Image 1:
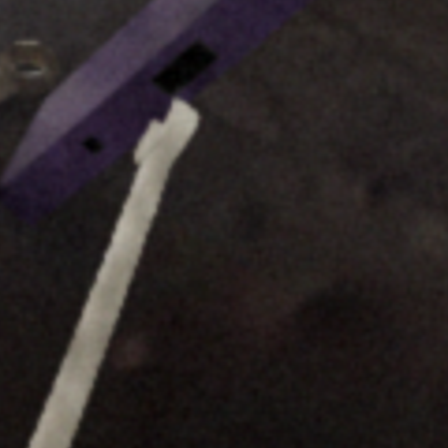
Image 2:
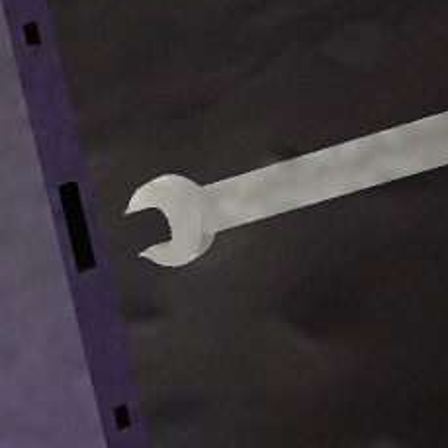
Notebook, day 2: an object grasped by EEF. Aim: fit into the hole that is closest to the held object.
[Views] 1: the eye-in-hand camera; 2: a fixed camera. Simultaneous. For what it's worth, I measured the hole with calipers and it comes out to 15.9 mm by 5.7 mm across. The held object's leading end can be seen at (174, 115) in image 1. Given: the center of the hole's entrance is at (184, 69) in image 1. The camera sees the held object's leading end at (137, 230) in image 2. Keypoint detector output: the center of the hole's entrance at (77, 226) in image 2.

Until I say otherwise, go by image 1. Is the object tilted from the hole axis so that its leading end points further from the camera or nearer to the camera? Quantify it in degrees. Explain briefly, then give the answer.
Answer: Leading end at (174, 115)
50 mm back along its center line: (113, 278)
If it were straight, that would be at (95, 295)
The difference has a component of 21.2 px nearer to the camera
At about 3.44 px/mm, that's 21.2 / 3.44 = 6.2 mm
Its rear end leans asin(6.2 / 50) = 7° that way, so its leading end points further from the camera
So: Further, 7°

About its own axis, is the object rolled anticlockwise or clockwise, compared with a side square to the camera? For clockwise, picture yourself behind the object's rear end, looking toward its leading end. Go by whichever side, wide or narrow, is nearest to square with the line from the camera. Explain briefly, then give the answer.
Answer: Across its leading end, its midline runs from (164, 108) to (183, 122)
Square to the camera, that would run from (162, 111) to (185, 119)
So it's rolled about 20° clockwise
So: Clockwise

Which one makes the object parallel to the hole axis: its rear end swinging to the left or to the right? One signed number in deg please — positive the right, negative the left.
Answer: -2

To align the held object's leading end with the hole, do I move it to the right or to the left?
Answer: Left

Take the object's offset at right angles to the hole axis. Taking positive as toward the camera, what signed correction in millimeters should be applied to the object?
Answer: +3.5 mm

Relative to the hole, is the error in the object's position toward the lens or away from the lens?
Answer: Away from the lens
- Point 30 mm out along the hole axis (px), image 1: (142, 165)
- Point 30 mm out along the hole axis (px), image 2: (218, 207)
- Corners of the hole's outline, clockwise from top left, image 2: (57, 186), (76, 179), (96, 266), (78, 274)
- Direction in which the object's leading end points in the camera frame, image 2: [-0.73, 0.25, 0.64]
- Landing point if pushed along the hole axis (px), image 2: (89, 237)
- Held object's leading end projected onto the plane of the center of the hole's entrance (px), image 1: (187, 83)

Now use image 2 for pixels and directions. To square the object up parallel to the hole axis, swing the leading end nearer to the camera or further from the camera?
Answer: Nearer
